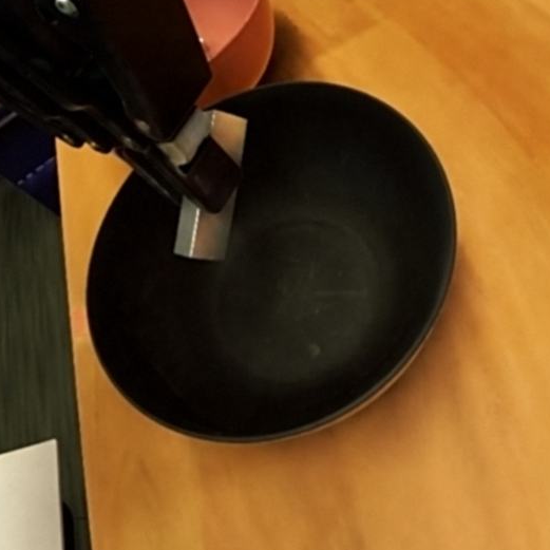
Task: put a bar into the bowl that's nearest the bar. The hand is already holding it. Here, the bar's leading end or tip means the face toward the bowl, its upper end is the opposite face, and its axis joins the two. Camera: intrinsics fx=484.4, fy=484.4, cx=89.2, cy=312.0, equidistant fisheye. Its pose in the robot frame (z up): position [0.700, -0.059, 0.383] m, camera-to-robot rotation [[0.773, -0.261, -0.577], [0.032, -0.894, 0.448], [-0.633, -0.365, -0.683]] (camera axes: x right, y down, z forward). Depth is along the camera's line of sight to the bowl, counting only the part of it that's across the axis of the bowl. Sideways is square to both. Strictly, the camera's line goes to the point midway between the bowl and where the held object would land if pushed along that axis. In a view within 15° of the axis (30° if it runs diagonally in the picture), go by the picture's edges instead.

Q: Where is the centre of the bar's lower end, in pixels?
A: [227, 189]

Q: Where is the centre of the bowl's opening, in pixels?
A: [245, 231]

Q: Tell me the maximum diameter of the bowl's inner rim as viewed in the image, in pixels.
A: 389

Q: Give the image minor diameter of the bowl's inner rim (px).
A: 323

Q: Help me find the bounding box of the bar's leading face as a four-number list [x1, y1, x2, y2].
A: [207, 119, 247, 262]

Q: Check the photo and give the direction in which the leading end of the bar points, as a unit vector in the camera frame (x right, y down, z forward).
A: [0.93, 0.06, 0.36]

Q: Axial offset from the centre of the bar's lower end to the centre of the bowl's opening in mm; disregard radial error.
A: 13.9 mm

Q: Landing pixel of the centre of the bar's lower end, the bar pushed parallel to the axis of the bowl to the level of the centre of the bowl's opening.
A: [241, 207]

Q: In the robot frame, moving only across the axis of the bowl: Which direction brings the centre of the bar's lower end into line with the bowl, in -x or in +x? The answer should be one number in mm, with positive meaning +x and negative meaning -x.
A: -0.2

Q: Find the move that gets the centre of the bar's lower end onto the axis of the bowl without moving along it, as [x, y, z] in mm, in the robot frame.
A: [-0.2, -12.2, 0.0]

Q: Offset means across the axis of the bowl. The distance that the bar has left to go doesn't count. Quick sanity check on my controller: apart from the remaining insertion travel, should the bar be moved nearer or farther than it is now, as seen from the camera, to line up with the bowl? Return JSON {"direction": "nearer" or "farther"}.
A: {"direction": "nearer"}

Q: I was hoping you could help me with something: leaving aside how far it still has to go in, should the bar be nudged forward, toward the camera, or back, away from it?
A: forward

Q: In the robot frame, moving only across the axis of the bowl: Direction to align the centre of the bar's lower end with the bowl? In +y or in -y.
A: -y

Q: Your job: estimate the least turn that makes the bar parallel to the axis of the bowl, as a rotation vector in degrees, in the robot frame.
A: [-8, 30, 0]
